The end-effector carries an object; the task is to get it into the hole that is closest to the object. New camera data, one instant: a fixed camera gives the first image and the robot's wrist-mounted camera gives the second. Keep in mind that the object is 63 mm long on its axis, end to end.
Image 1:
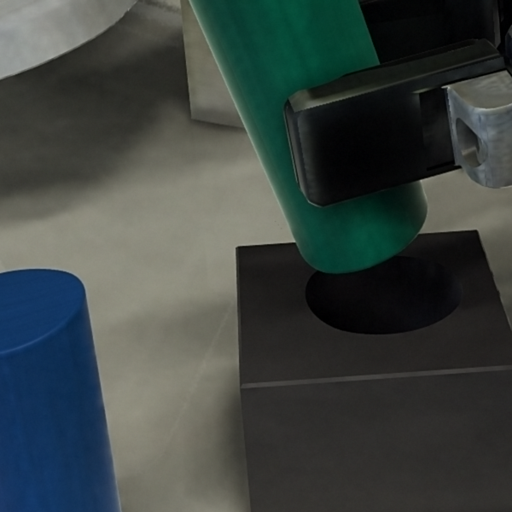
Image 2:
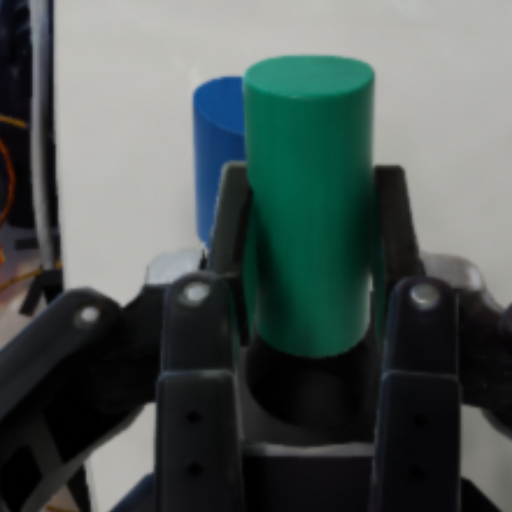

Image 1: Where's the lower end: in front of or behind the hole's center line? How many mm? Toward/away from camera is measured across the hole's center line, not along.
1.5 mm in front
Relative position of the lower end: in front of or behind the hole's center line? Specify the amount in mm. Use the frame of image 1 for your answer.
1.5 mm in front
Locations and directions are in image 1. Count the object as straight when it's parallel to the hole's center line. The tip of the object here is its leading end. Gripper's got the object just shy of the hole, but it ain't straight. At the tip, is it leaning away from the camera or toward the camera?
Away
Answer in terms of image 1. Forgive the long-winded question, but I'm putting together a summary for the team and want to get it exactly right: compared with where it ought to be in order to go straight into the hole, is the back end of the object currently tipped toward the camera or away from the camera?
Toward
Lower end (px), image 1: (362, 227)
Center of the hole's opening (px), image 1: (382, 292)
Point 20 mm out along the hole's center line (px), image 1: (380, 203)
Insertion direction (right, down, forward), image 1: [0.05, 0.81, 0.58]
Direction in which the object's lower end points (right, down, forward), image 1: [0.34, 0.66, 0.68]
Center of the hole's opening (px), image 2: (310, 370)
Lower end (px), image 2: (313, 322)
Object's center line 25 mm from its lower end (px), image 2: (311, 233)
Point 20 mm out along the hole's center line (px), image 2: (316, 326)
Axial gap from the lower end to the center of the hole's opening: 15.8 mm
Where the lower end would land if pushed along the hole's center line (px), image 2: (308, 356)
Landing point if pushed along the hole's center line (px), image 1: (363, 296)
